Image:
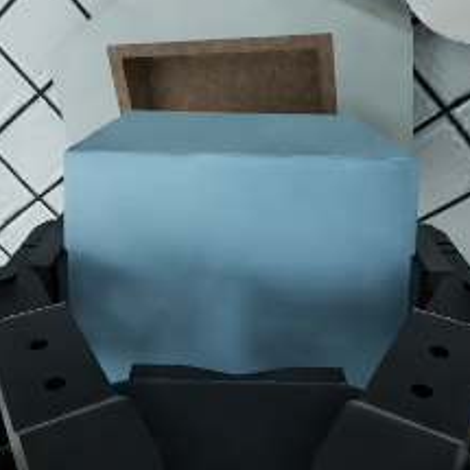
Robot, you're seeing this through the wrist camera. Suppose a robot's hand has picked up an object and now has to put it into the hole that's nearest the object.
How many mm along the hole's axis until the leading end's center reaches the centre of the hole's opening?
42.3 mm

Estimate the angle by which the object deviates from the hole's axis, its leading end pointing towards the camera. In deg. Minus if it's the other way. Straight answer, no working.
-21

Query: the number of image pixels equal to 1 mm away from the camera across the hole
2.2

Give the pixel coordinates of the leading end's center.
x=237, y=221

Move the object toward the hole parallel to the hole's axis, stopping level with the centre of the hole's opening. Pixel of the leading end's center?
x=260, y=158

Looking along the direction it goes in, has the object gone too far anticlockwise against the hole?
No

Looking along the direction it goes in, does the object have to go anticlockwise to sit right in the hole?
Yes

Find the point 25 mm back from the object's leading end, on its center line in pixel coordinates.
x=237, y=247
